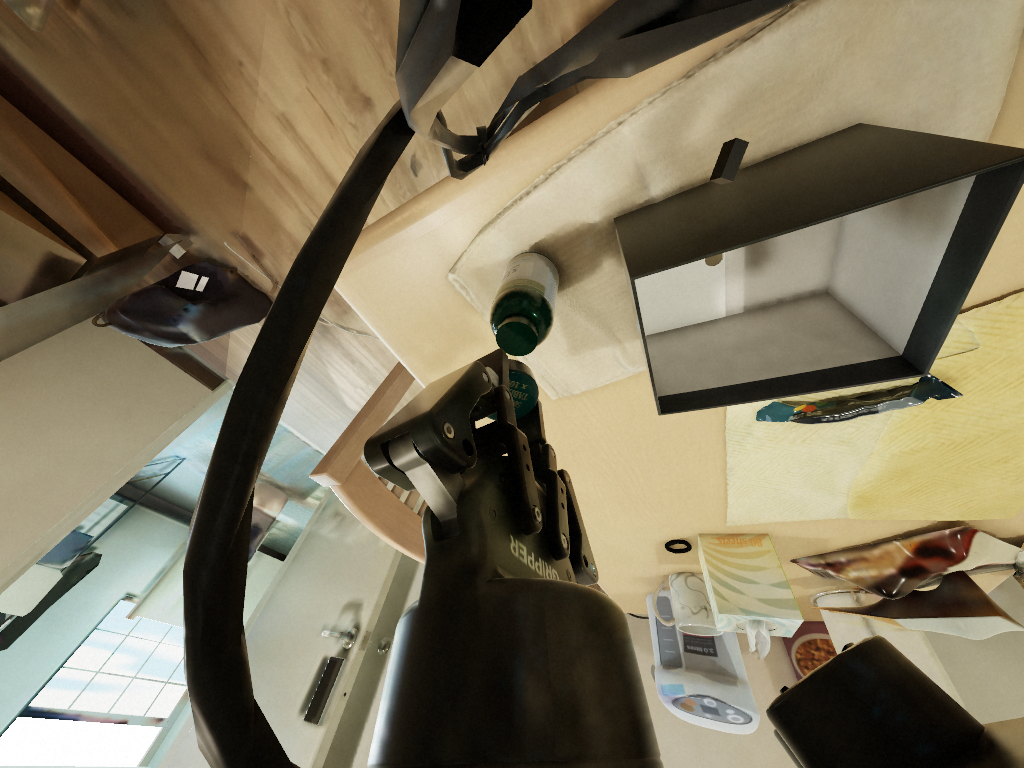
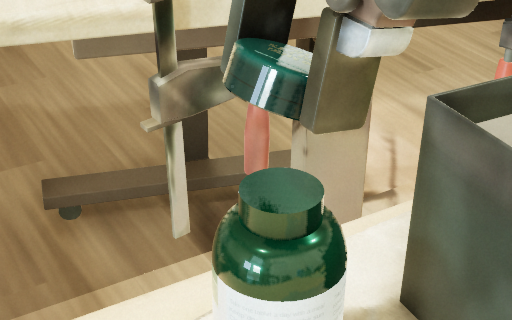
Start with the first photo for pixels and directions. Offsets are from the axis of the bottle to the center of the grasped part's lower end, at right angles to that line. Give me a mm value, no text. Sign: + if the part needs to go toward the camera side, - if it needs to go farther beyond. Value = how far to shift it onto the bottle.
8.1
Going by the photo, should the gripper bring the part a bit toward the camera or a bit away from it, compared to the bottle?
A bit toward the camera, 8.1 mm.
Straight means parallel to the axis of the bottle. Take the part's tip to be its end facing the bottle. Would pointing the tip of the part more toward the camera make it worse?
No
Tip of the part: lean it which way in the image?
Right
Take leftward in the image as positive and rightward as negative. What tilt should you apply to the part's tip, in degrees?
-15°
